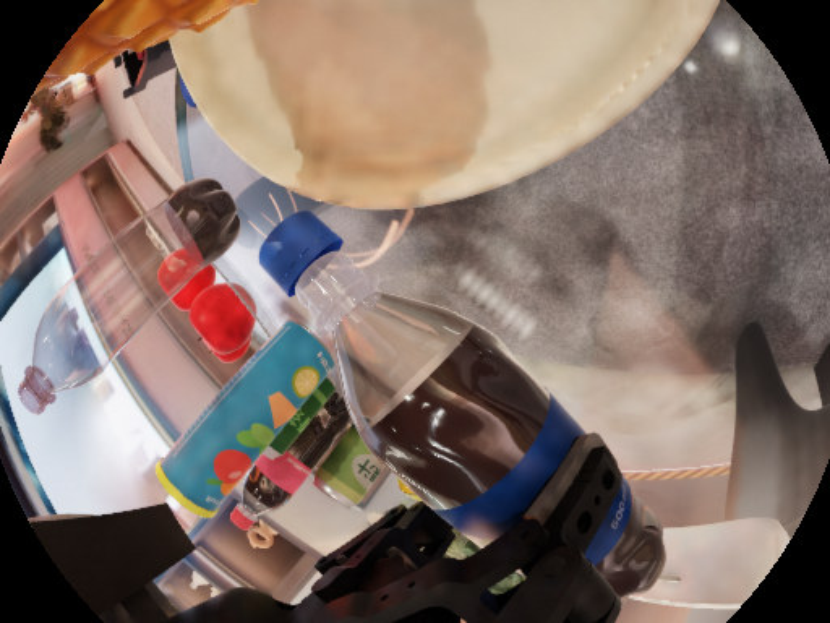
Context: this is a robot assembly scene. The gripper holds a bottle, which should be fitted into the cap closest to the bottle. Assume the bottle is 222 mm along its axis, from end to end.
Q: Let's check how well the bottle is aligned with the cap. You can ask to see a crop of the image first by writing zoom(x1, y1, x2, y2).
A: zoom(200, 180, 520, 500)
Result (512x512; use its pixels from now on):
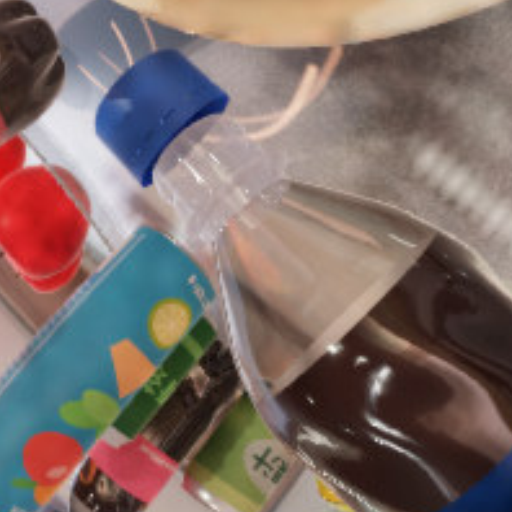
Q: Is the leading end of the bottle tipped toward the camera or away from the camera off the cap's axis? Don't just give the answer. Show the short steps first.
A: If it were straight, the bottle would be seen about 80° from end-on
It's seen about 67° from end-on
Its back end leans 80 - 67 = 13° toward the camera, so its leading end points away from the camera
Answer: away
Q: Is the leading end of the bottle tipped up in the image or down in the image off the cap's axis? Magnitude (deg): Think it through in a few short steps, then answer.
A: Leading end at (191, 151)
50 mm back along its center line: (329, 299)
If it were straight, that would be at (333, 286)
The difference has a component of 11.6 px down in the image
At about 4.06 px/mm, that's 11.6 / 4.06 = 2.9 mm
Its back end leans asin(2.9 / 50) = 3° that way, so its leading end points up in the image
Answer: up, 3 degrees
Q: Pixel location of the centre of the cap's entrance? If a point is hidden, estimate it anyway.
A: (174, 130)
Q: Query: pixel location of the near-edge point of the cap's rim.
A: (163, 119)
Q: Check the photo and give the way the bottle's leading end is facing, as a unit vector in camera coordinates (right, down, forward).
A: [-0.70, -0.71, 0.10]
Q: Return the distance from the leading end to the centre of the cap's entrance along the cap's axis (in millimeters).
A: 6.5 mm
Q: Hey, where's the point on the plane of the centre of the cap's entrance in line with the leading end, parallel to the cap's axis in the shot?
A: (174, 133)
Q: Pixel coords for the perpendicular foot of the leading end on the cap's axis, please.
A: (192, 148)
